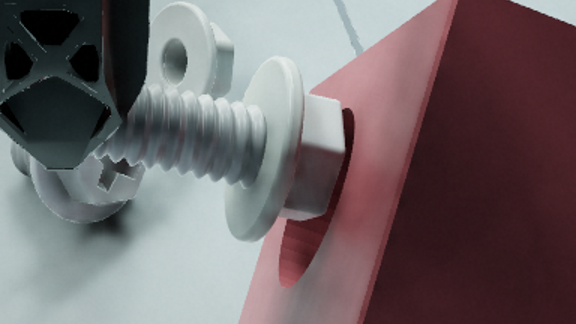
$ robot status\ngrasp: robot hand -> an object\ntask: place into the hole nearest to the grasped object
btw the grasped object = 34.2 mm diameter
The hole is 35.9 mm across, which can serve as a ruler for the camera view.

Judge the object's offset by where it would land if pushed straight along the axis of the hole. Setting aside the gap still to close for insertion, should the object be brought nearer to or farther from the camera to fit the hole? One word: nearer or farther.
farther

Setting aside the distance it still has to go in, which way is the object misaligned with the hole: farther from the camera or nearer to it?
Nearer

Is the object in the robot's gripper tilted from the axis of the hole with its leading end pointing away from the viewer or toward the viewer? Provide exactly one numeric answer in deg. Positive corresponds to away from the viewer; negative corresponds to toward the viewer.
7

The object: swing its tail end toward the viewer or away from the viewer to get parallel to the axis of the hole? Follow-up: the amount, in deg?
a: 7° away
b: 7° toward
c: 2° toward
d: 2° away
a

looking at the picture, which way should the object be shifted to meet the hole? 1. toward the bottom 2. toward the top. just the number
1

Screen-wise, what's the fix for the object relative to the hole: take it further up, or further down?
Take it further down on the screen.

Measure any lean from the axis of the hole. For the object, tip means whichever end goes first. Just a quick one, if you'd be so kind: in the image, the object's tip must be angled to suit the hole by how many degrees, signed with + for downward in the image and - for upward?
+8°

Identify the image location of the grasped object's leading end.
(324, 162)

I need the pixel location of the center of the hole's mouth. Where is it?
(315, 197)

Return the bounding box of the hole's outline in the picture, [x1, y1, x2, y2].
[278, 108, 354, 288]

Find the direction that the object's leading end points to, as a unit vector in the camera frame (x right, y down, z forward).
[0.94, 0.18, 0.27]

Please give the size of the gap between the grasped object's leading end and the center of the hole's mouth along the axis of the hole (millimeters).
2.1

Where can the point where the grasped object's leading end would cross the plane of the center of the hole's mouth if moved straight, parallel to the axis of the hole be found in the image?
(334, 166)

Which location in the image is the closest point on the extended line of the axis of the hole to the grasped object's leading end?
(304, 194)
